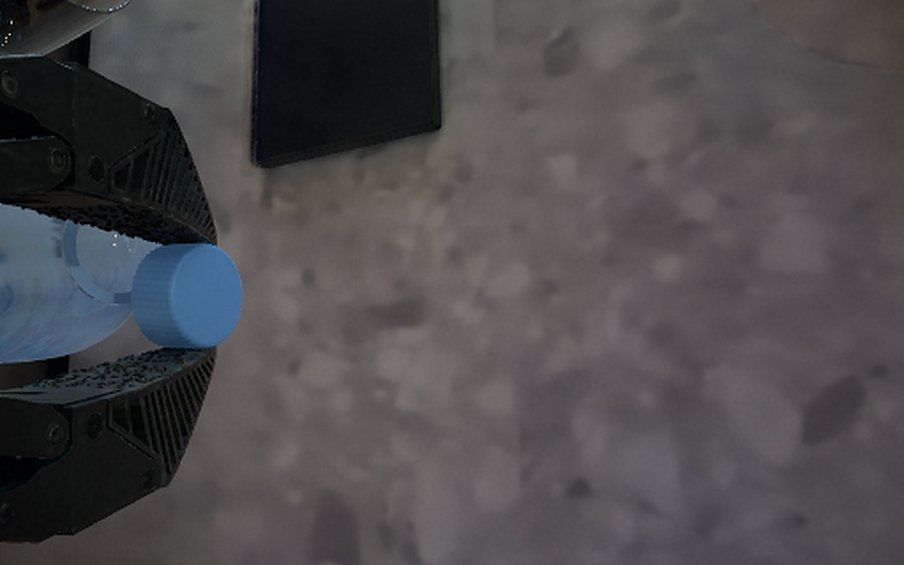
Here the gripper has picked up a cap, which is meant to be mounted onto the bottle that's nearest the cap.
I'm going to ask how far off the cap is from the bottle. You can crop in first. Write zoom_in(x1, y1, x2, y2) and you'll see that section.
zoom_in(0, 130, 360, 490)
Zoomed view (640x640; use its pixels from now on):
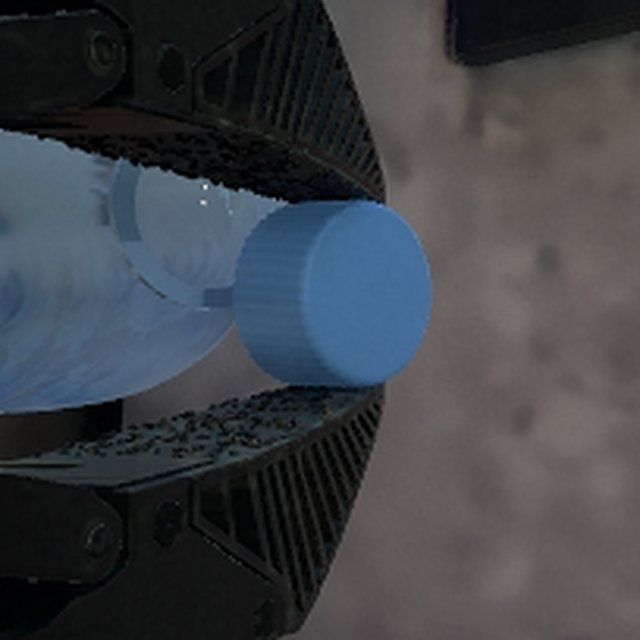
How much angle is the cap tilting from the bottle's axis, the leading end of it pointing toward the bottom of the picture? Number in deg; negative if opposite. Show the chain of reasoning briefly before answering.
Leading end at (306, 294)
10 mm back along its center line: (354, 293)
If it were straight, that would be at (351, 287)
The difference has a component of 6.4 px toward the bottom of the picture
At about 6.15 px/mm, that's 6.4 / 6.15 = 1.0 mm
Its rear end leans asin(1.0 / 10) = 6° that way, so its leading end points toward the top of the picture
Final answer: -6
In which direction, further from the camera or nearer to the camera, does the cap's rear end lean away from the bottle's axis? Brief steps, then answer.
If it were straight, the cap would be seen about 43° from end-on
It's seen about 46° from end-on
Its rear end leans 46 - 43 = 3° further from the camera, so its leading end points nearer to the camera
Final answer: further
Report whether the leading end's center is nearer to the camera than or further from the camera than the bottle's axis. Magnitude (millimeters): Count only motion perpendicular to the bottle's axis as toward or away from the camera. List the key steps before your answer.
Leading end at (306, 294), bottle at (248, 205)
Gap along the axis ≈ 5.3 mm
Pushed straight on, it lands at (283, 297)
Its miss has a component of 14.9 px further from the camera
Scale that way ≈ 4.98 px/mm
Offset = 14.9 / 4.98 = 3.0 mm
Final answer: further, 3.0 mm
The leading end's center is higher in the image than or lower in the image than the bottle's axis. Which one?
lower
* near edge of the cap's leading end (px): (232, 310)
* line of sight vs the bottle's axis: 41°
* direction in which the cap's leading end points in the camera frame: [-0.94, 0.02, 0.34]
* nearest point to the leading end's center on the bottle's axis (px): (271, 201)
